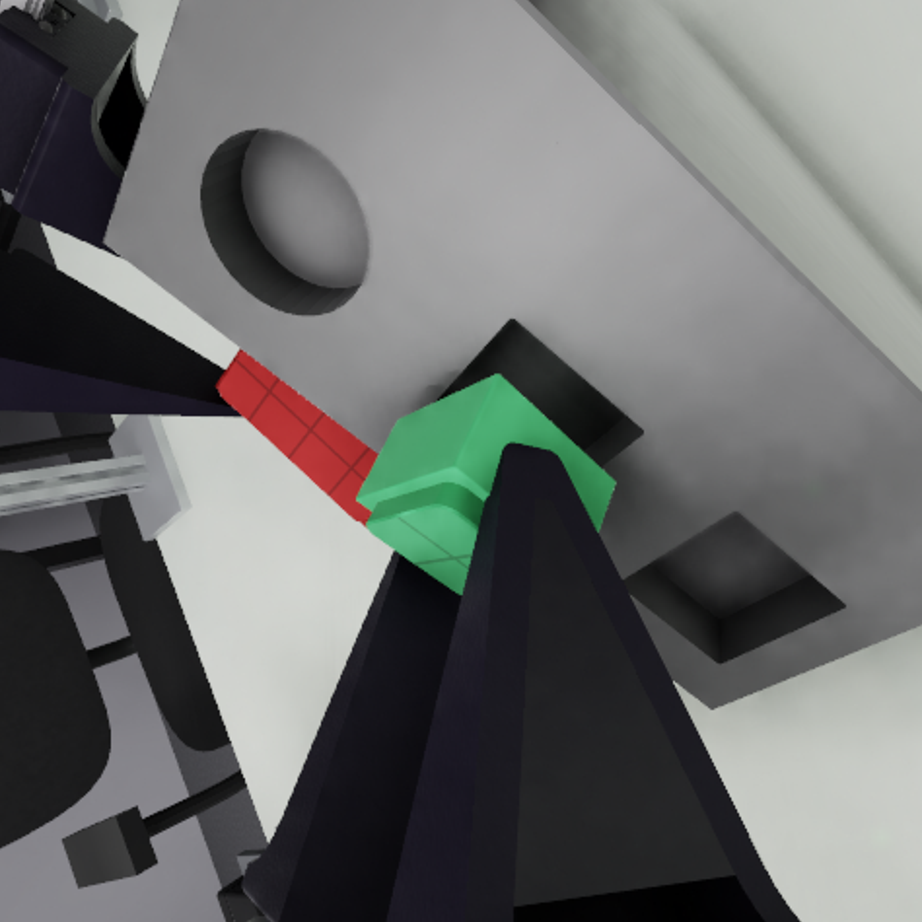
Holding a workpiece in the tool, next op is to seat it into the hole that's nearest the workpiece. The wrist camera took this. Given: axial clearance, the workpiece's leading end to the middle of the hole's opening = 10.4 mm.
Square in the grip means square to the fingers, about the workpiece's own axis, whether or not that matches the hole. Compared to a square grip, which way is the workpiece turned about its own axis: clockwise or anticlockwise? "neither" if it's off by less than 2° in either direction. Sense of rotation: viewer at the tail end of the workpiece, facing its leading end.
Clockwise
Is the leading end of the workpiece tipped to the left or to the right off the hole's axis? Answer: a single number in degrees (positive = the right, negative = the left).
0
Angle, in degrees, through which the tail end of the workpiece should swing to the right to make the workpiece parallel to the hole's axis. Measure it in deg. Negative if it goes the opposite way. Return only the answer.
0
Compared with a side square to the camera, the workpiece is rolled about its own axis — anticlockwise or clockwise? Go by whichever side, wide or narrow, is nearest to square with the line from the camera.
Clockwise
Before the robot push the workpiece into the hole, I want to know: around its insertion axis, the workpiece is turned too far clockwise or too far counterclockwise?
Too far clockwise
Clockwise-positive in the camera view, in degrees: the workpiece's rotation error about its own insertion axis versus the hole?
11°
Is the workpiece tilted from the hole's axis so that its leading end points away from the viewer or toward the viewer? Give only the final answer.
Toward
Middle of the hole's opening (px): (524, 428)
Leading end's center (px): (502, 450)
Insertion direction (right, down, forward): [0.27, -0.60, 0.75]
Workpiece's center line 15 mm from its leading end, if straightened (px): (481, 498)
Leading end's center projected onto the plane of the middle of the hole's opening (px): (515, 420)
